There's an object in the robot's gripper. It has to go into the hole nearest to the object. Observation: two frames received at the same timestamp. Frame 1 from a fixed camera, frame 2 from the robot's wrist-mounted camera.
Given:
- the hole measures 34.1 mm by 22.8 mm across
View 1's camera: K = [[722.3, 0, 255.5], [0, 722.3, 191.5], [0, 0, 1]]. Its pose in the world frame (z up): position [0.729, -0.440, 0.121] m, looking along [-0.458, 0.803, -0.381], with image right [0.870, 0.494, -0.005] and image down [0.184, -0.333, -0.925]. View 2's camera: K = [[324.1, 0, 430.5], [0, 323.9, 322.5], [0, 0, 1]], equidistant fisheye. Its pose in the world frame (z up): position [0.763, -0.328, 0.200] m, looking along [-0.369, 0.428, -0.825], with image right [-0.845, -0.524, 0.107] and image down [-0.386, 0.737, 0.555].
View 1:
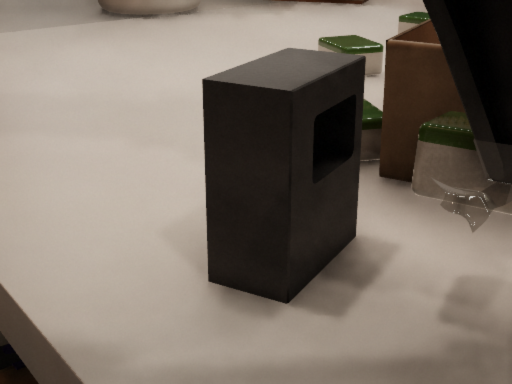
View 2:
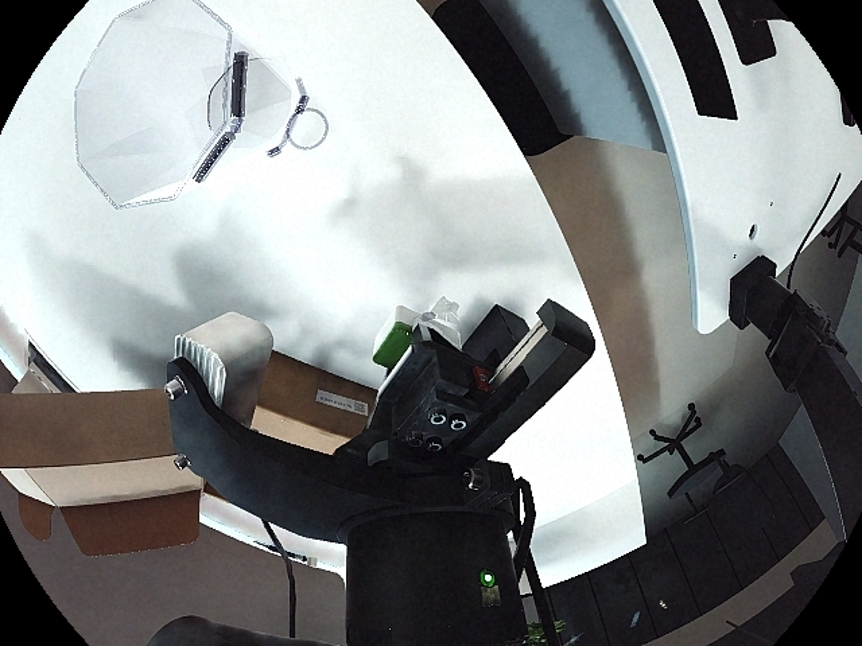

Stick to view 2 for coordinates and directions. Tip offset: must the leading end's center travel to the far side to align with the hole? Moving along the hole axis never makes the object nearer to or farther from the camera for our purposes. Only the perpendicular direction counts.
Yes
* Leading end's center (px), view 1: [428, 149]

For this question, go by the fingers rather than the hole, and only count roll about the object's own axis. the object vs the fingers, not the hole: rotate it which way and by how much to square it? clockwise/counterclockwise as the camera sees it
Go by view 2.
counterclockwise, 6°
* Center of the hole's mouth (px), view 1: [335, 137]
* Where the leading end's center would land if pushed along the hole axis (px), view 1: [333, 134]
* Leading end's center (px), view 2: [447, 359]
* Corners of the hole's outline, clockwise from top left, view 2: [495, 346], [505, 369], [473, 403], [467, 379]
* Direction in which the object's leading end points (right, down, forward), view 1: [-0.88, -0.20, 0.44]
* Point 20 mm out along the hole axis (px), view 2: [460, 365]

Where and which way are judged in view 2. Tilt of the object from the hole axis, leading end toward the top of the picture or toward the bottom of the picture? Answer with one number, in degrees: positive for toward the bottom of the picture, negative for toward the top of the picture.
0
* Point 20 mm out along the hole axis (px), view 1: [393, 147]
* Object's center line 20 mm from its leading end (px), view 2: [419, 347]
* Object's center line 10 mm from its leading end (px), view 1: [460, 155]
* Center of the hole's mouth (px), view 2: [484, 374]
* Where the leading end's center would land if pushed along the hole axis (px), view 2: [486, 375]

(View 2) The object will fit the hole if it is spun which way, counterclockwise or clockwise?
counterclockwise

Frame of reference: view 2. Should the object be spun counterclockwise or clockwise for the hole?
Counterclockwise
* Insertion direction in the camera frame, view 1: [-0.87, -0.18, 0.46]
